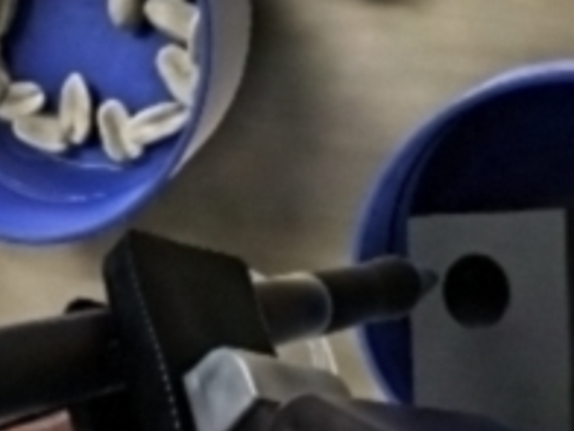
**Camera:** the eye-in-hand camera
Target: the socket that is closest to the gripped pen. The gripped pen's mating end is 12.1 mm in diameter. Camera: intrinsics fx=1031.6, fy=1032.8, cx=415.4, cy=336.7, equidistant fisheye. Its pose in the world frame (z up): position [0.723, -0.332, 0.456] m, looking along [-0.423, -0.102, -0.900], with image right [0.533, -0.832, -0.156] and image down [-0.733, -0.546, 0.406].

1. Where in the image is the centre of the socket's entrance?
[475, 291]

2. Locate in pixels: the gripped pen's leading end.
[433, 278]

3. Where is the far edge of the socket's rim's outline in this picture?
[442, 294]

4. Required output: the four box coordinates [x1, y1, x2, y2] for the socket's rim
[442, 253, 509, 330]

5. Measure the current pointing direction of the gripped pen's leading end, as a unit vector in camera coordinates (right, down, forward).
[0.49, -0.15, 0.86]

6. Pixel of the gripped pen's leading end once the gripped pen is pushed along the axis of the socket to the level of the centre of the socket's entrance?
[476, 274]

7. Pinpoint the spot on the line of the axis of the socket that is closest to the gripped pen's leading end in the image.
[432, 296]

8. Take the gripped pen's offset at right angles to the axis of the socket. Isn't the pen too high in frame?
Yes

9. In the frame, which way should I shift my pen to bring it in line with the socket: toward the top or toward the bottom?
bottom

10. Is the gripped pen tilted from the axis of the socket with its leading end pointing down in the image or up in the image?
Up

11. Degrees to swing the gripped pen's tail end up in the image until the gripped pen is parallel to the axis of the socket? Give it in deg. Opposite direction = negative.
3.6

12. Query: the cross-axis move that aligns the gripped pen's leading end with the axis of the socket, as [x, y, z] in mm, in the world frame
[-3.0, -1.9, 1.1]

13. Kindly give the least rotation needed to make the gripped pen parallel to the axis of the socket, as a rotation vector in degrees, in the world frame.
[-5, 0, 0]

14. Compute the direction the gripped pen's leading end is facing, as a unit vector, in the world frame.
[0.01, -0.41, -0.91]

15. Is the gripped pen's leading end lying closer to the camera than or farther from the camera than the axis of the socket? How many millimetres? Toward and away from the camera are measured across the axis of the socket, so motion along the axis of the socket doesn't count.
1 mm closer

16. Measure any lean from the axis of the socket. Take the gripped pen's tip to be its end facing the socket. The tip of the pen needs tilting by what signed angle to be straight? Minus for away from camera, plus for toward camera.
+3.0°

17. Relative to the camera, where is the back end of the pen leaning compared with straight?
Toward the camera
